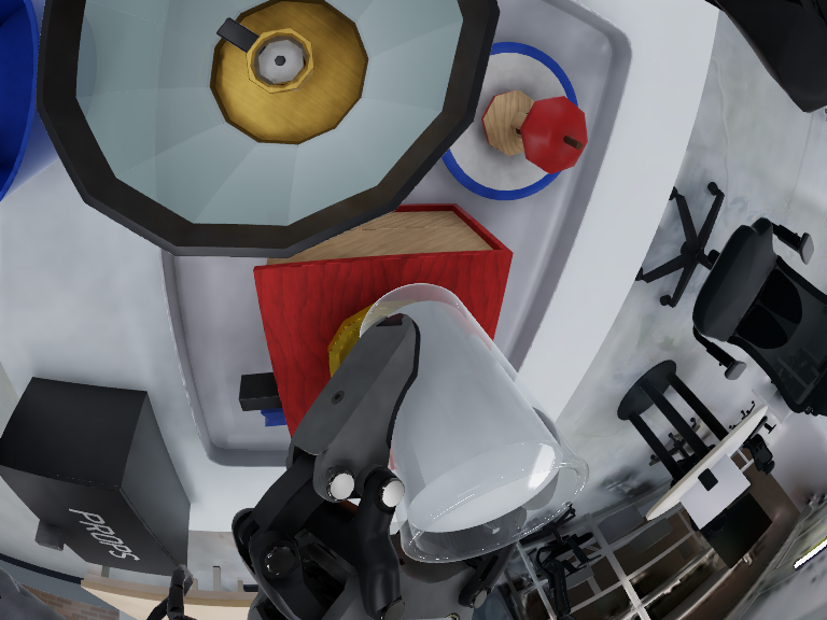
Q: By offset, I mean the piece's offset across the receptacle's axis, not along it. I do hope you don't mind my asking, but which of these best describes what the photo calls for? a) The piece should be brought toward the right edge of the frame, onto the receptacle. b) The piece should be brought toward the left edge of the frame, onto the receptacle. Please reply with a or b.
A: b

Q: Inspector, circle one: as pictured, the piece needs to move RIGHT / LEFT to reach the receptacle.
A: Left

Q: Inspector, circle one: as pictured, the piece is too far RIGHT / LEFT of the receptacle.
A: Right

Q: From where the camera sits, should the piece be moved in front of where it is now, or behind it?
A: behind
